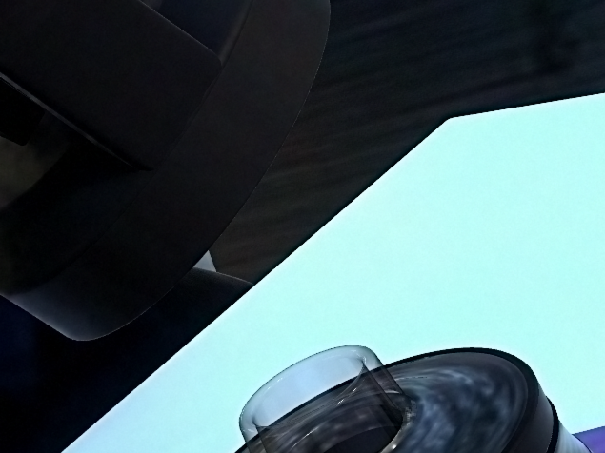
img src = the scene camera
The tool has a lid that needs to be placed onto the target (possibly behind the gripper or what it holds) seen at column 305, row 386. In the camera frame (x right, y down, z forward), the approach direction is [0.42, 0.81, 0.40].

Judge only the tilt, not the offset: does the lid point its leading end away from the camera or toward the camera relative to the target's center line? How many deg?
6 degrees away
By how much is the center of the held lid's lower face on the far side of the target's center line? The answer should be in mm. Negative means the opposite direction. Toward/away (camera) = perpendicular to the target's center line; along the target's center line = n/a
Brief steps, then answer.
Leading end at (188, 153), target at (305, 386)
Gap along the axis ≈ 47.5 mm
Pushed straight on, it lands at (313, 376)
Its miss has a component of 4.7 px away from the camera
Scale that way ≈ 2.0 px/mm
Offset = 4.7 / 2.0 = 2.4 mm
Final answer: 2.4
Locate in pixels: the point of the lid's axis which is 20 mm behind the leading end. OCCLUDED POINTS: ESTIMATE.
(93, 87)
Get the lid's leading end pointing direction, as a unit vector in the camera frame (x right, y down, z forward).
[0.72, 0.50, 0.49]
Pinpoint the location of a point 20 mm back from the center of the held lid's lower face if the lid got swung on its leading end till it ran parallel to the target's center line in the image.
(130, 52)
